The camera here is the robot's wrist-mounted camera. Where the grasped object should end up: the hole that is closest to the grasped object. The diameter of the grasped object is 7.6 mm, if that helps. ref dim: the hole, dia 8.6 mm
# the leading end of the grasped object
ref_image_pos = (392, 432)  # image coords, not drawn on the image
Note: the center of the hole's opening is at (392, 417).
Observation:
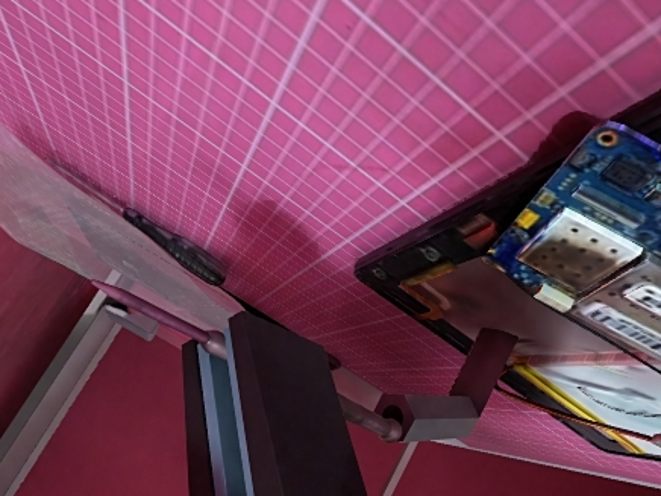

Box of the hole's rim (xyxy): [382, 404, 403, 430]
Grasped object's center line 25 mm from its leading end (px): (352, 411)
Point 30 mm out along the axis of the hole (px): (332, 418)
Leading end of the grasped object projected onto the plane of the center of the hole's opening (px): (397, 431)
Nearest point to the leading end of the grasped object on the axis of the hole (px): (387, 417)
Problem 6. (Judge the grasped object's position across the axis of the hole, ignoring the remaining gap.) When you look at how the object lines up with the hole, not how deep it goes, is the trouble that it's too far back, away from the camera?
No
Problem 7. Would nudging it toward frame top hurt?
No
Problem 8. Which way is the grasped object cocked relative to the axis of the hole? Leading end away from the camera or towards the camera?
Away
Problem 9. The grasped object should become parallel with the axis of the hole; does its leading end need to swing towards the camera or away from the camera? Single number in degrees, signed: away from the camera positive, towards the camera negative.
-8
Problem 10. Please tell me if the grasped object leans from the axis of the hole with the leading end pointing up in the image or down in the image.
Down
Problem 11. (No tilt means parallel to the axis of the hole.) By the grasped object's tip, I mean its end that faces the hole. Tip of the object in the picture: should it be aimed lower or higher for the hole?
higher
